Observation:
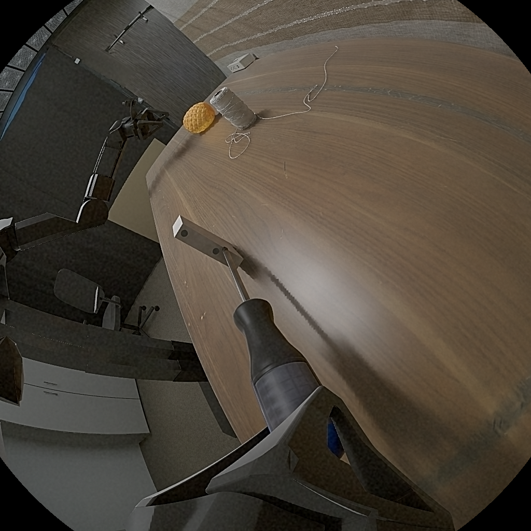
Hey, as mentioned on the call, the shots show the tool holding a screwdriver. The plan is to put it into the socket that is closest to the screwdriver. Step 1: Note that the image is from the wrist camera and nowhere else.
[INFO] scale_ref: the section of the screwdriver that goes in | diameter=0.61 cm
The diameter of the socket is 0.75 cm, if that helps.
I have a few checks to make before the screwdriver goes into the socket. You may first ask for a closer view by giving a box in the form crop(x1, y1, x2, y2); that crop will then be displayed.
crop(170, 190, 270, 290)
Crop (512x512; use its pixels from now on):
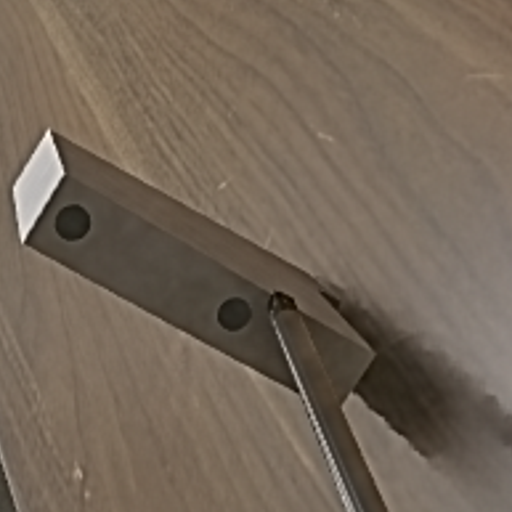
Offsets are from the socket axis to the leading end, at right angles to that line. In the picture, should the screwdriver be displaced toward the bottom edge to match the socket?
Yes
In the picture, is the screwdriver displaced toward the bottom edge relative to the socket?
No
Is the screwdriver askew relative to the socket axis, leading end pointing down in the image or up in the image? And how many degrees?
7° up
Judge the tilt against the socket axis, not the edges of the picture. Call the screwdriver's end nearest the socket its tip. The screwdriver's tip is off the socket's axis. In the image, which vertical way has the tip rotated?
Up
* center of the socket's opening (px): (234, 314)
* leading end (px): (275, 293)
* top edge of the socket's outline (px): (232, 297)
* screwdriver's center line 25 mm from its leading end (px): (297, 348)
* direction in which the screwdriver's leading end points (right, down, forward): [-0.33, -0.50, 0.80]
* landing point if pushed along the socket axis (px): (275, 292)
